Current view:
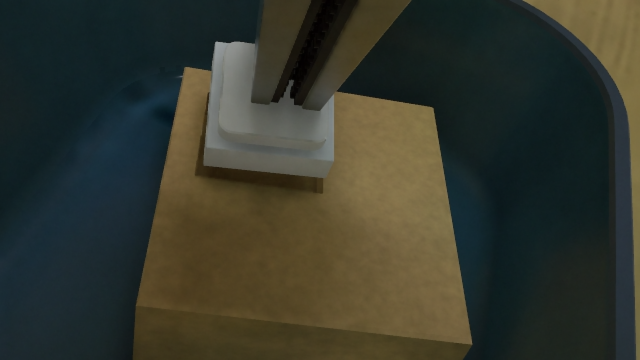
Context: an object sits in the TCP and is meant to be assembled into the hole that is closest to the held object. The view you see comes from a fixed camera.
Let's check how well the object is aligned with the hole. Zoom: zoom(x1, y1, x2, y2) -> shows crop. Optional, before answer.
zoom(120, 20, 340, 240)
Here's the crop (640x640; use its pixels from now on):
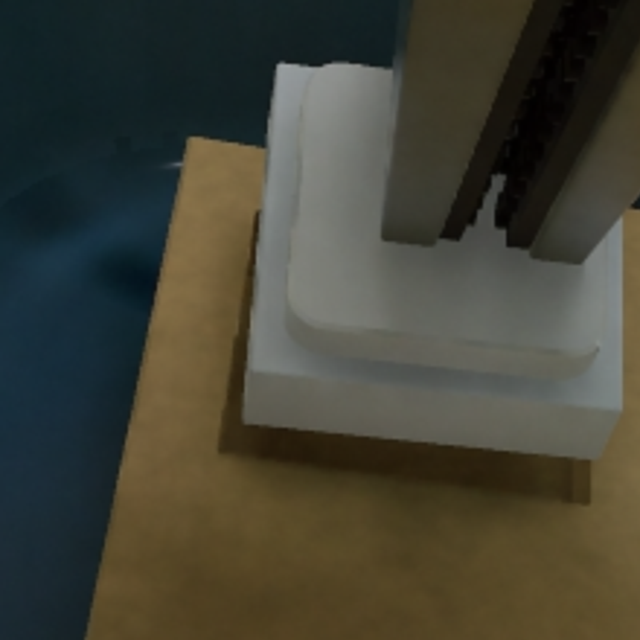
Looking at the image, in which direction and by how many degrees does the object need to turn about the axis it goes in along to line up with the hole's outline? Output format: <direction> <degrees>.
clockwise 3
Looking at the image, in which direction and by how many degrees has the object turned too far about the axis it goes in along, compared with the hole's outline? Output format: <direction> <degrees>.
counterclockwise 3
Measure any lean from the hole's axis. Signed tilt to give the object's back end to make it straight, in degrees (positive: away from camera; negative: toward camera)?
+17°
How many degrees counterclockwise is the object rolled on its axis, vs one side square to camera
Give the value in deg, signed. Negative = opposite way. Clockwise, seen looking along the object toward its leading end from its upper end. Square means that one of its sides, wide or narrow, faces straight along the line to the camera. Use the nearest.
+11
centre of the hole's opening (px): (415, 351)
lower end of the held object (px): (430, 289)
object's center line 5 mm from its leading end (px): (438, 260)
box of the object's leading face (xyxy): [241, 123, 600, 462]
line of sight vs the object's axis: 32°
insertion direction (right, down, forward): [-0.21, 0.69, 0.70]
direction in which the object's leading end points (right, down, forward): [-0.21, 0.44, 0.87]
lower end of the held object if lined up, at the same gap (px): (428, 288)
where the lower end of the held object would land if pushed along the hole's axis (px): (416, 351)
